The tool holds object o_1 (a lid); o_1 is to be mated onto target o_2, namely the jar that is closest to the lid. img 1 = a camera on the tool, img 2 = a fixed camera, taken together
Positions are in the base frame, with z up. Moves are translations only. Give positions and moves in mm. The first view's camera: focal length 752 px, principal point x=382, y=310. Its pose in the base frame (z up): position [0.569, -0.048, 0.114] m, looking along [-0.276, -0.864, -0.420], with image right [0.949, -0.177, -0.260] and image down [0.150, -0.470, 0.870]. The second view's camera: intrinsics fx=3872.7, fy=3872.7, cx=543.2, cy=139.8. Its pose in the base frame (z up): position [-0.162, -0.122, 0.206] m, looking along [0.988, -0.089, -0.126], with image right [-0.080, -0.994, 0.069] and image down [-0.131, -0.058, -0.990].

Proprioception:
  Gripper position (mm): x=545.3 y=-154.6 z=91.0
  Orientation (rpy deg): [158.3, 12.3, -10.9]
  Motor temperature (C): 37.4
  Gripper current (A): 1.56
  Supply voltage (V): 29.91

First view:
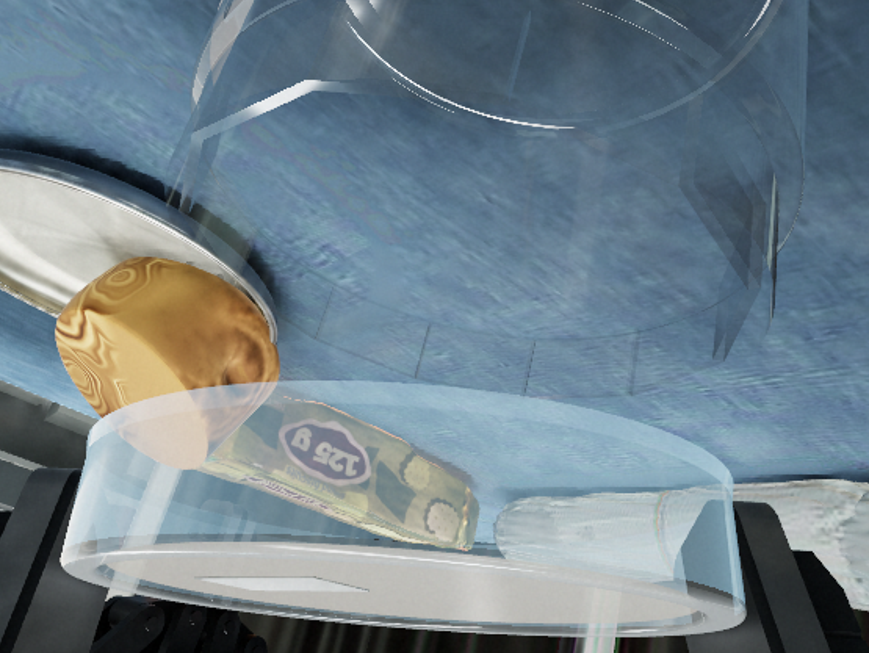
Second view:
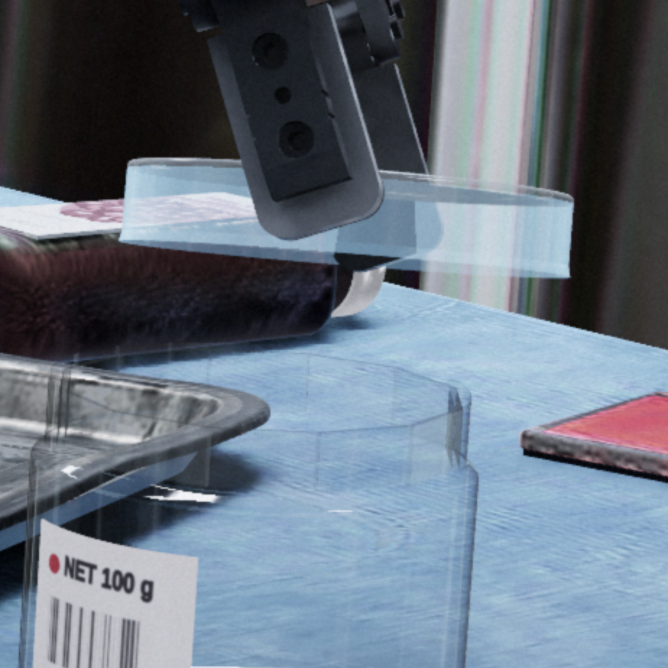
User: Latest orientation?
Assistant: [158.3, 12.3, -10.9]

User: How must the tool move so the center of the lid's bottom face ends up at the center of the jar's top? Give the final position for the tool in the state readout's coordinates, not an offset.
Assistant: x=547.0 y=-140.8 z=65.7
